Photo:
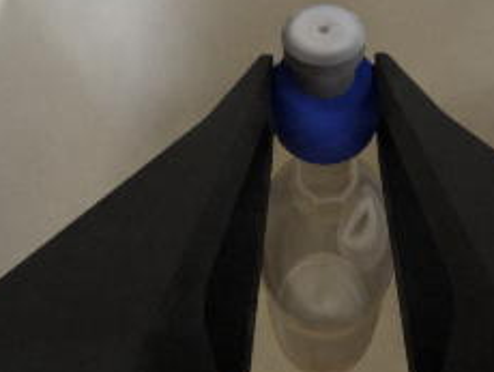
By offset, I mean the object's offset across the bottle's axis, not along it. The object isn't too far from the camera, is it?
No, it isn't.
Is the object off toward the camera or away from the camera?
toward the camera
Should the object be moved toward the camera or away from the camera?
away from the camera
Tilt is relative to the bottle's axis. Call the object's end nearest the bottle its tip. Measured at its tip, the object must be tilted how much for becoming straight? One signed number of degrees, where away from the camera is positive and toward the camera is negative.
+6.0°
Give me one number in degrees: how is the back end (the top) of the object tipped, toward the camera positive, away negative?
-6.0°
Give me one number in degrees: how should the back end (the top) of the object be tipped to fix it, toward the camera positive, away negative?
+6.0°
